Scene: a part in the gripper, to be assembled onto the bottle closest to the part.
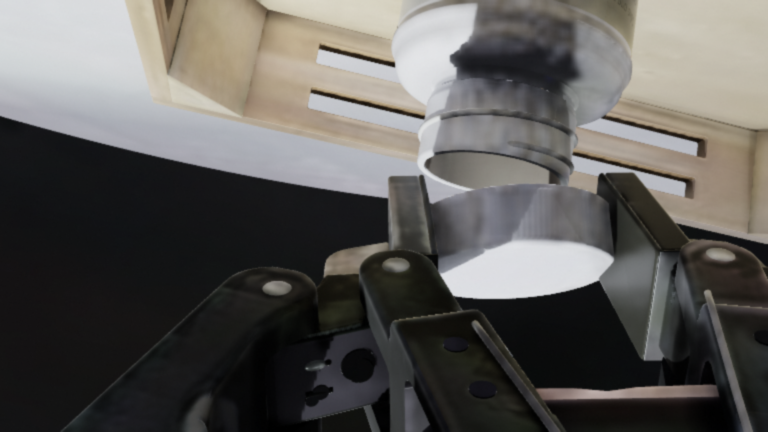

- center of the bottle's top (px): [491, 175]
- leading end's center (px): [510, 220]
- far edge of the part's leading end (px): [506, 250]
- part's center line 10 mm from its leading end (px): [514, 267]
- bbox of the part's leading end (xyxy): [412, 182, 611, 251]
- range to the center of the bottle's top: 19.3 cm
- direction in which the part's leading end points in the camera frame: [-0.03, -0.94, 0.35]
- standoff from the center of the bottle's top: 14.1 mm
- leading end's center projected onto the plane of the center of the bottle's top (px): [520, 155]
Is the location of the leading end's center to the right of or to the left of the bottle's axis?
right
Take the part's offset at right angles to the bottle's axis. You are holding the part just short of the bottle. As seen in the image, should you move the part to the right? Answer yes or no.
No
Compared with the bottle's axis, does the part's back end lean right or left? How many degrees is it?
12° right
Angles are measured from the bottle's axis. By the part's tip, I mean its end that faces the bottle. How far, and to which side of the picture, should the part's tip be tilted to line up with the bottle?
12° to the right
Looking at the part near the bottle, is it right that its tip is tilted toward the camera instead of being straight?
No
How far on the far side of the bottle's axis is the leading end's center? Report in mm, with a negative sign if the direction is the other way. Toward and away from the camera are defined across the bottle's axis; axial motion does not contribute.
-17.5
